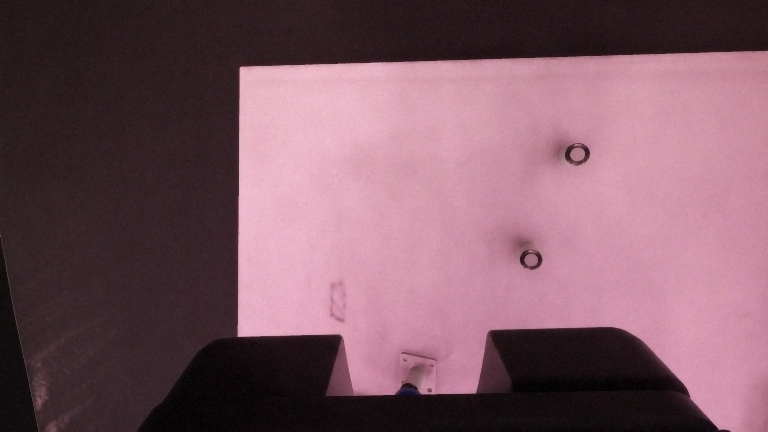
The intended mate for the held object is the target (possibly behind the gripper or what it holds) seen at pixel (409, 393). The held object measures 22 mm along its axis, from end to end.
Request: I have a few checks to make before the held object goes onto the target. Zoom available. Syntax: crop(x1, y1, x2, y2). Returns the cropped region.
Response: crop(340, 332, 440, 432)
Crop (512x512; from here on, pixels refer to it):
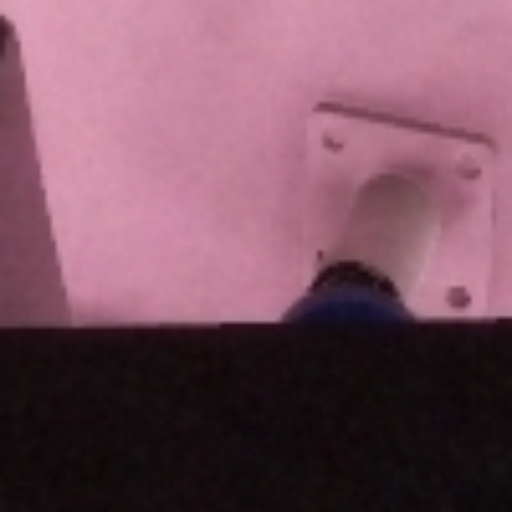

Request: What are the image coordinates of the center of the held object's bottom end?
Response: (349, 371)

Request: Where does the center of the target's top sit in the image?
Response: (355, 312)

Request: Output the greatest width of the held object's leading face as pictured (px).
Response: 181 px

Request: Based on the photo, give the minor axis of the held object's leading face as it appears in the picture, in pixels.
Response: 173 px

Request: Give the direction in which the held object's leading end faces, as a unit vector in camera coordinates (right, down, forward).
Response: [0.04, 0.07, 1.00]

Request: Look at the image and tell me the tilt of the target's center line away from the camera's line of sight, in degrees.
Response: 34.5°

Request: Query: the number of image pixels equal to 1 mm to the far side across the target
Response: 10.7

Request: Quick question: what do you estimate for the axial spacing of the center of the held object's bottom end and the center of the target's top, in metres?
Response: 0.0022 m

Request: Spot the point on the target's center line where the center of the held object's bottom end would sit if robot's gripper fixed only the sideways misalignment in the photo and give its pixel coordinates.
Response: (349, 327)

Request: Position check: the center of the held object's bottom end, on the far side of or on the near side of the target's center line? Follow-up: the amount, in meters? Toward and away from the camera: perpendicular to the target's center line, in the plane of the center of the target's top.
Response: Far side, 0.0036 m

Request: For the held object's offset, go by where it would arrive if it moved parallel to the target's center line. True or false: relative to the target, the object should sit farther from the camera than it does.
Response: False

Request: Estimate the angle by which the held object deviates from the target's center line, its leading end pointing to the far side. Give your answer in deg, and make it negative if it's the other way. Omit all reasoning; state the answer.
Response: 15.3

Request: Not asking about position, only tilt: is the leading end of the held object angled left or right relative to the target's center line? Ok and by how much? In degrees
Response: Left, 10.5°

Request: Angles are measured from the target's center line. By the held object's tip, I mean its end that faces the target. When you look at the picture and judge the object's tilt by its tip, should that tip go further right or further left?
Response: The tip should go further right.
